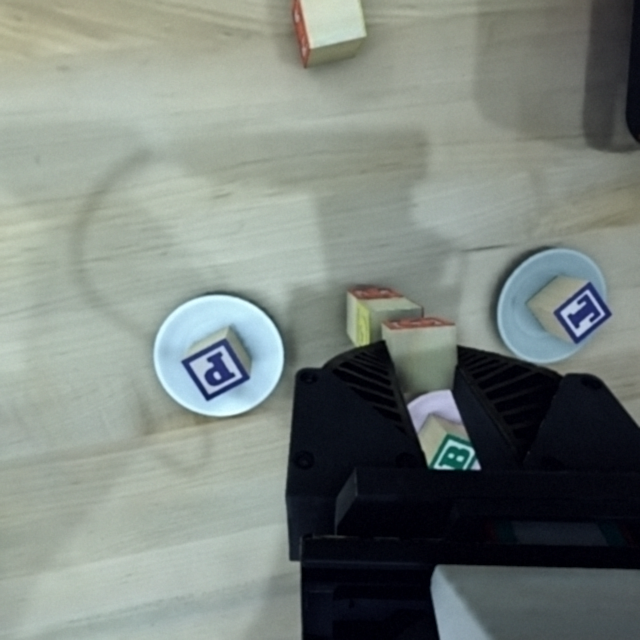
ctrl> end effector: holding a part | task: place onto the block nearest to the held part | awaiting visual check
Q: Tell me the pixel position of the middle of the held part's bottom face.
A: x=410, y=347
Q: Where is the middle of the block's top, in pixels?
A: x=396, y=335
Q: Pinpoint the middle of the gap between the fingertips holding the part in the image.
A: x=417, y=342
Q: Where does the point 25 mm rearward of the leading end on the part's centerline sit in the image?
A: x=422, y=357
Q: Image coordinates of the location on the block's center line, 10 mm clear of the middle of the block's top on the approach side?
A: x=402, y=341
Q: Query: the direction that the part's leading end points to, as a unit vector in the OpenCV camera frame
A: [0.01, -0.11, 0.99]
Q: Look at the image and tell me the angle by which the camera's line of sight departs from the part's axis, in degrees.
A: 16.1 degrees
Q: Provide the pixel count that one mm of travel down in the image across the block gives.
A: 1.8
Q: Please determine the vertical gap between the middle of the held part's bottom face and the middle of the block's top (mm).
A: 7 mm
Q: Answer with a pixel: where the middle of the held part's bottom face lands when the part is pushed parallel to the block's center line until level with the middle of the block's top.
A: x=406, y=343
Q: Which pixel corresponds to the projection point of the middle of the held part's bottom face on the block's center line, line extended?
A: x=400, y=339
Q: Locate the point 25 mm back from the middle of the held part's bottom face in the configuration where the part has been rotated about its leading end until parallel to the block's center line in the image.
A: x=429, y=363
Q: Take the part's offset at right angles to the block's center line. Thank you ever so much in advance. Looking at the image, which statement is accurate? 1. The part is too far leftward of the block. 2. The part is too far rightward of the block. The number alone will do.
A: 2
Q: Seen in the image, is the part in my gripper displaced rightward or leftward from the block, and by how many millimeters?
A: Rightward, 6 mm
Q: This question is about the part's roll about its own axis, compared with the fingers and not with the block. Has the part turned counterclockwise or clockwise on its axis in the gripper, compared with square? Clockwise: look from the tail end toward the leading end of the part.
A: Counterclockwise
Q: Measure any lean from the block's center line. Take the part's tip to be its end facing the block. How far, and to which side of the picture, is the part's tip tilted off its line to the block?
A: 7.5° to the right
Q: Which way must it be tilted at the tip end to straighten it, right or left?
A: left
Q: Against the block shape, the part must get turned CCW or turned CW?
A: CW
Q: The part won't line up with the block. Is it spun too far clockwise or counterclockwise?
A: It's spun 1.7° too far counterclockwise.
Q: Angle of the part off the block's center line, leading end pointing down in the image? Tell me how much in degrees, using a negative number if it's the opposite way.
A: 7.2
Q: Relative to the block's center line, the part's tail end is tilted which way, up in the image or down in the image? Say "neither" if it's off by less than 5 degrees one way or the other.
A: Up
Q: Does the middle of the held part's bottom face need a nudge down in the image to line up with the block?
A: No
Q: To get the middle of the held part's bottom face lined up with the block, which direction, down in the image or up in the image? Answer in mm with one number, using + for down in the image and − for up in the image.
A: -5
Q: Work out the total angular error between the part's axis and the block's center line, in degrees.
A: 10.4 degrees
